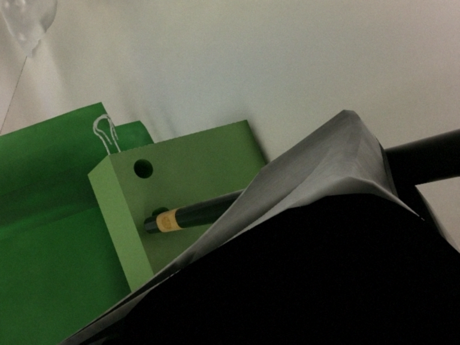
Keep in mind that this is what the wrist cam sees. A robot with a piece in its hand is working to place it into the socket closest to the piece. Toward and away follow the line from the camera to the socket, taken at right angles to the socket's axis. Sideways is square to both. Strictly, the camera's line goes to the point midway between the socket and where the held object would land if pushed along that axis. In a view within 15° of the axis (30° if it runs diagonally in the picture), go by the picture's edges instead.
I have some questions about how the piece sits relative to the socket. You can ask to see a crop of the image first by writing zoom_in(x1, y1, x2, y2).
zoom_in(100, 170, 200, 270)
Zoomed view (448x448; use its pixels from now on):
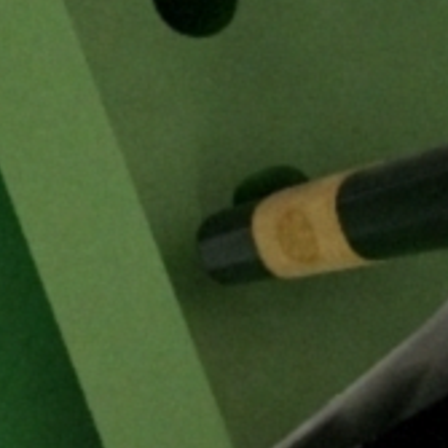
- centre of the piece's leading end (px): x=232, y=246
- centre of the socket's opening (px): x=278, y=212
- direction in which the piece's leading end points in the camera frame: [-0.44, 0.17, 0.88]
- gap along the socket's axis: 2 mm

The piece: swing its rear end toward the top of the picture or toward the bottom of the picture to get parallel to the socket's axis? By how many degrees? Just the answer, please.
4° up

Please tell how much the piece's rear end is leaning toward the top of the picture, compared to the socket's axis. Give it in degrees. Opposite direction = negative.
-4

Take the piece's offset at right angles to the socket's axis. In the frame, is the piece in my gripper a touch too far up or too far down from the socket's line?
down

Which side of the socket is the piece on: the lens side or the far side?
the lens side

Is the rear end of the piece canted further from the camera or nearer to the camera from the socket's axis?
nearer
